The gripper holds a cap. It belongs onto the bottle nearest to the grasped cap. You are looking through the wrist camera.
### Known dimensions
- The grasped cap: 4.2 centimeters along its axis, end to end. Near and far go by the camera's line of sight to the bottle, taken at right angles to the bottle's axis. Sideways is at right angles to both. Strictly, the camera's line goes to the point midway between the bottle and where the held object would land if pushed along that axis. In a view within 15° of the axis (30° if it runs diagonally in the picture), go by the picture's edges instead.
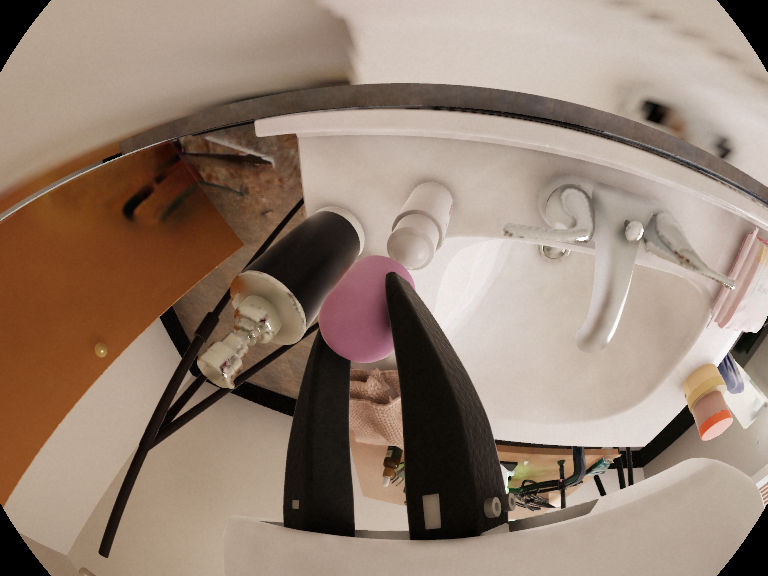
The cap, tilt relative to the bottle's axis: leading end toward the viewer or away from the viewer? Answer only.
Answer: Away

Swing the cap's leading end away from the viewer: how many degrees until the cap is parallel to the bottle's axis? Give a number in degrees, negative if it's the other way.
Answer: -6

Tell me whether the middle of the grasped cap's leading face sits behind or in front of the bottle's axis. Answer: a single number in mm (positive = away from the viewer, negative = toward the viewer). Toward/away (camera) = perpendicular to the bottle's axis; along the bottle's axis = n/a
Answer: 3

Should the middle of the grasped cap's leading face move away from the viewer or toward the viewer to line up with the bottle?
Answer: Toward
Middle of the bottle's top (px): (406, 258)
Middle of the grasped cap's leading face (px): (379, 288)
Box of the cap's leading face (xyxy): [345, 254, 415, 318]
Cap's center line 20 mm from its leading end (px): (368, 309)
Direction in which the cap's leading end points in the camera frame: [0.25, -0.47, 0.84]
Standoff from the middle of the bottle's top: 34 mm
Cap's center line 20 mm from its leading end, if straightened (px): (367, 312)
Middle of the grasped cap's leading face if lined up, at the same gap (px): (391, 289)
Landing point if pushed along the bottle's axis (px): (396, 257)
